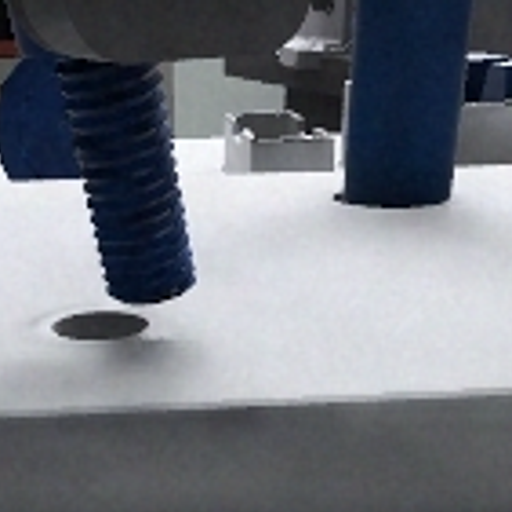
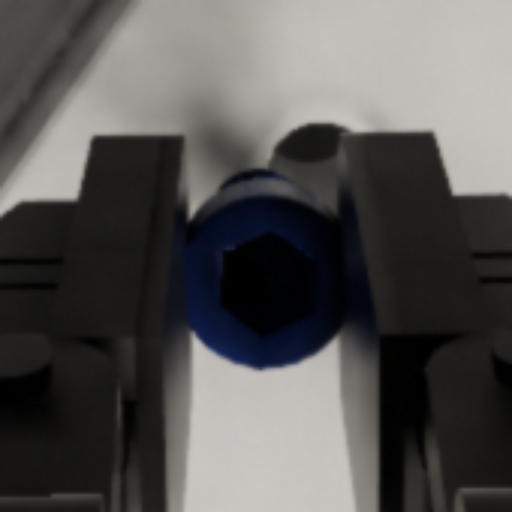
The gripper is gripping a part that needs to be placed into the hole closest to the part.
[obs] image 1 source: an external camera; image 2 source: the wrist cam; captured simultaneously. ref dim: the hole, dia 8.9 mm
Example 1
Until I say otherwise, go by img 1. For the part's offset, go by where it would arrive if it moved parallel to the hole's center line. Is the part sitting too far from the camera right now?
No

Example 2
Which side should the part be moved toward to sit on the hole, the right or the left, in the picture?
left

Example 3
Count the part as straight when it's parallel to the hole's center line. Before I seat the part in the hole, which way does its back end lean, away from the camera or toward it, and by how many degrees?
Toward the camera, by 8.2 degrees.

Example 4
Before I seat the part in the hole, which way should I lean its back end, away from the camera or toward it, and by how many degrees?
Away from the camera, by 8.2 degrees.

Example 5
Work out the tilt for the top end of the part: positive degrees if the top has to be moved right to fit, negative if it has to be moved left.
+9.3°
